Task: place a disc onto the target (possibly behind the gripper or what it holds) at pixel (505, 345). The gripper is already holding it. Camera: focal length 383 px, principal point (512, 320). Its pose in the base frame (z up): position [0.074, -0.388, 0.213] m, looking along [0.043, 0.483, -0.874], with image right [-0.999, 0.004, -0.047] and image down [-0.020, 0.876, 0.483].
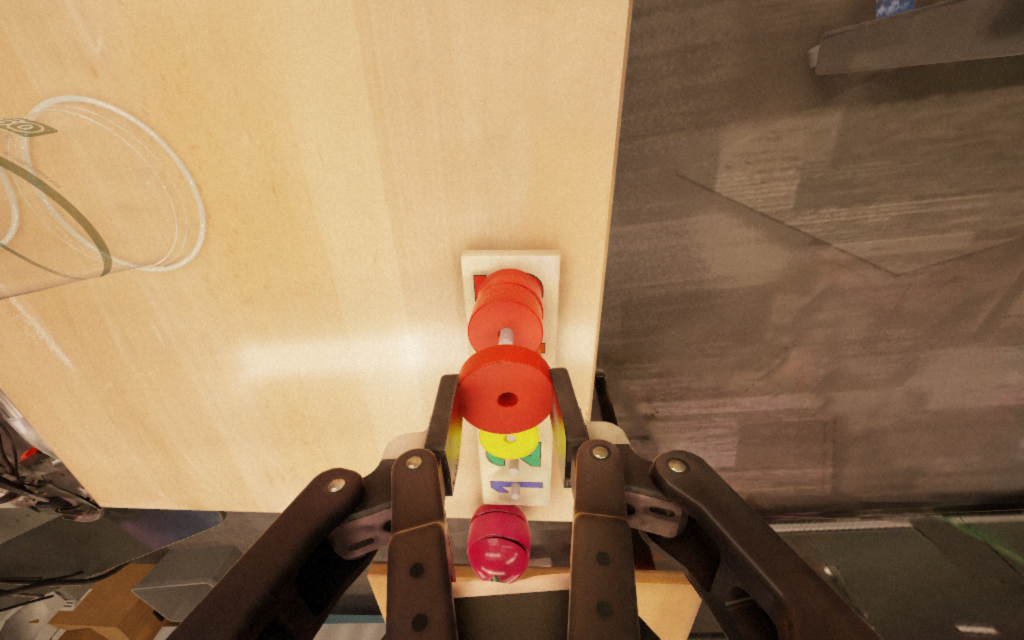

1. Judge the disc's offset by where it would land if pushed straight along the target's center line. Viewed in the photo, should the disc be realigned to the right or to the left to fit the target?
Left
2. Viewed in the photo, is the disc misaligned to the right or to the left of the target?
Right
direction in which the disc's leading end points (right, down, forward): [-0.03, -0.53, 0.85]
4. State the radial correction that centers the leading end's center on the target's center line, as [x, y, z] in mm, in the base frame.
[1.8, 2.6, 0.0]
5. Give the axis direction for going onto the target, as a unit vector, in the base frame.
[0.00, 0.00, -1.00]
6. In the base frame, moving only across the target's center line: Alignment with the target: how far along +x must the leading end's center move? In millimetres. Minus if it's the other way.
+1.8
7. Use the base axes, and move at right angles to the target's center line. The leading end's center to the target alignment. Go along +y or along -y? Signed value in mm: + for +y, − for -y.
+2.6
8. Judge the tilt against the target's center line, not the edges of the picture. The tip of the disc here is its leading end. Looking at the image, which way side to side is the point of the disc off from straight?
Left
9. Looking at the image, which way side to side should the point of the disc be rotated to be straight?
Right
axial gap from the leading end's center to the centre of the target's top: 30.2 mm
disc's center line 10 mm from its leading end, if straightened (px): (503, 398)
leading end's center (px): (505, 381)
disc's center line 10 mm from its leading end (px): (505, 400)
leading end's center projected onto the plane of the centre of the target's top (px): (509, 340)
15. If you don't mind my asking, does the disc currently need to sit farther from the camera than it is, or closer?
farther
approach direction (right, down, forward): [0.05, -0.48, 0.87]
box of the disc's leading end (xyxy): [457, 343, 552, 415]
